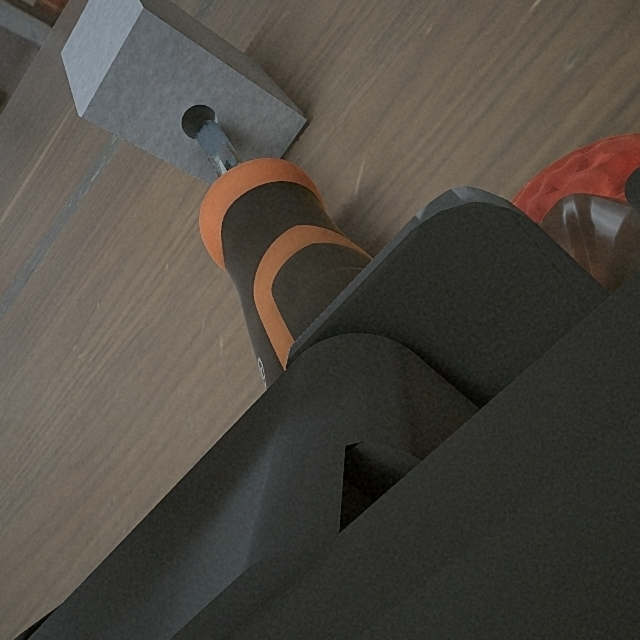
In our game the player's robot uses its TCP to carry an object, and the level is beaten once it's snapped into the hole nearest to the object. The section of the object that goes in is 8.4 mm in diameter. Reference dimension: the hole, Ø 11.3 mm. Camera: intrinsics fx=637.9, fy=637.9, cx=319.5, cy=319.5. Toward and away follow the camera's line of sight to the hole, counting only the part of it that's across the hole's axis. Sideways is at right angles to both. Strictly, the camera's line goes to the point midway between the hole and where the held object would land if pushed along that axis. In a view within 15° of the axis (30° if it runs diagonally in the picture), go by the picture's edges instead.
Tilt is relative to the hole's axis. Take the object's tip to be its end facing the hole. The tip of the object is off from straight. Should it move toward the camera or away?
away
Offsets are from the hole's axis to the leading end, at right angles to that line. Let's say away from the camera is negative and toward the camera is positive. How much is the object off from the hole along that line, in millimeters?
-3.5 mm
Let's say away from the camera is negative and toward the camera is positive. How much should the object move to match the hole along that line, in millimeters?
+3.5 mm
